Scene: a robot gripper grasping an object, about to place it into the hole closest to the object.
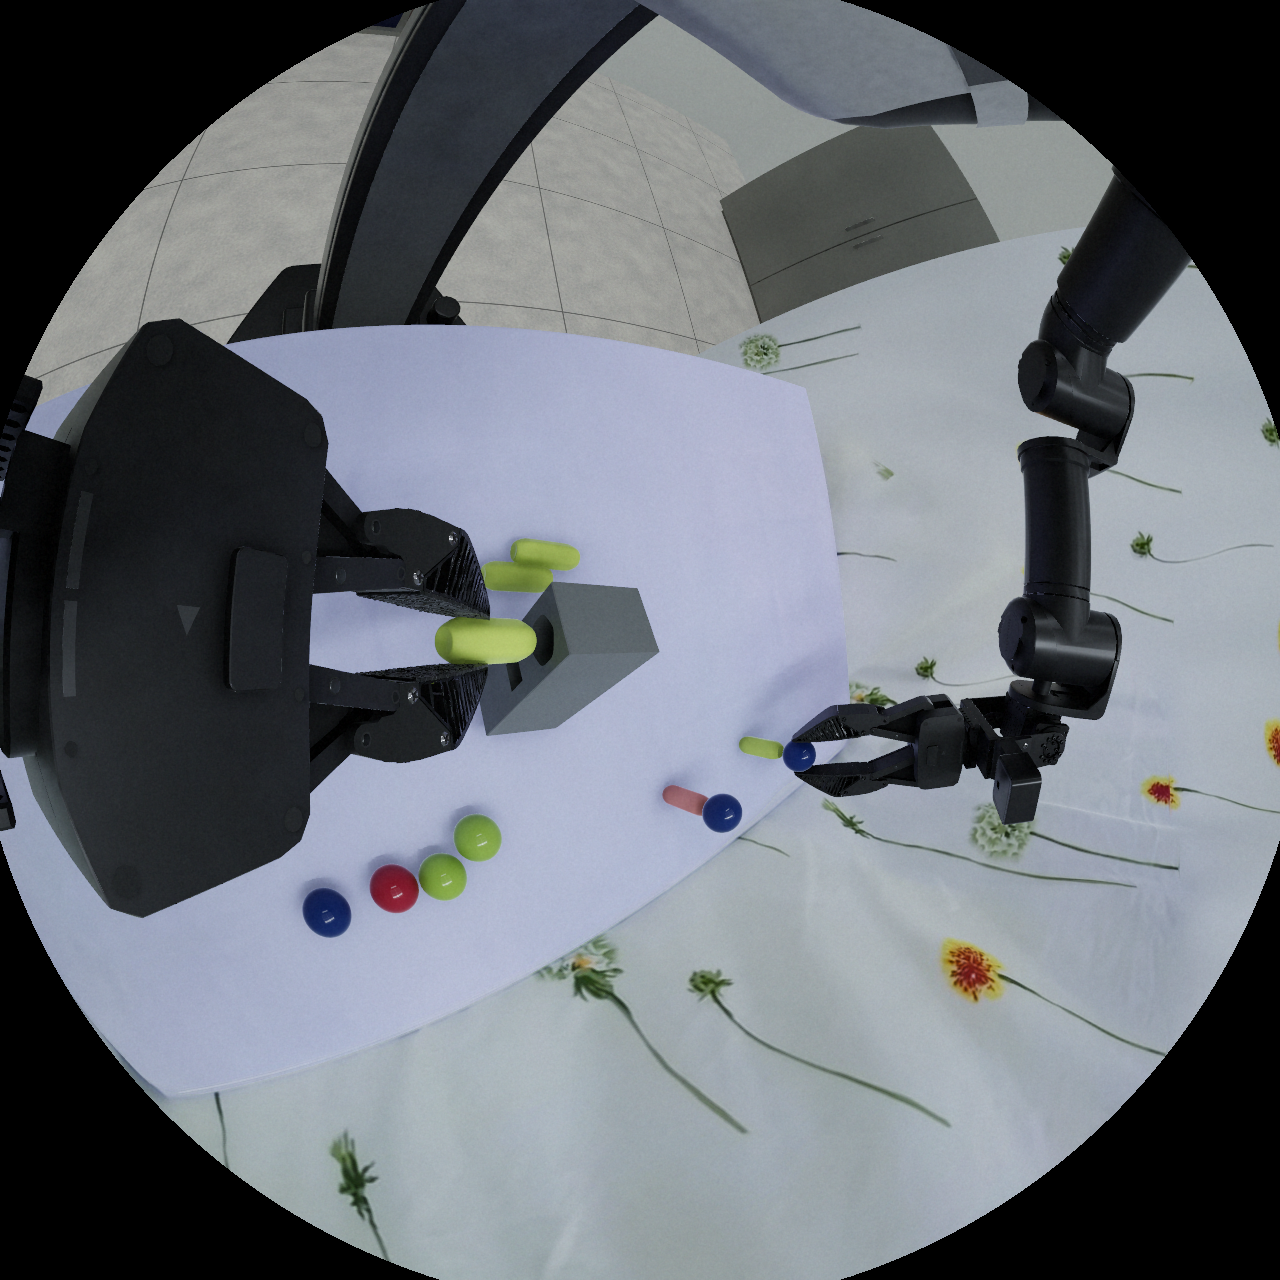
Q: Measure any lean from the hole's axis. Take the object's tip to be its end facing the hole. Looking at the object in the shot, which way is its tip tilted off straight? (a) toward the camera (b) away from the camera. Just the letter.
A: b
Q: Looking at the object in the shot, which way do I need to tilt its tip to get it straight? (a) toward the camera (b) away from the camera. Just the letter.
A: a
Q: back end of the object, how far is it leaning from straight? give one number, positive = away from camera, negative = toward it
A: -23°
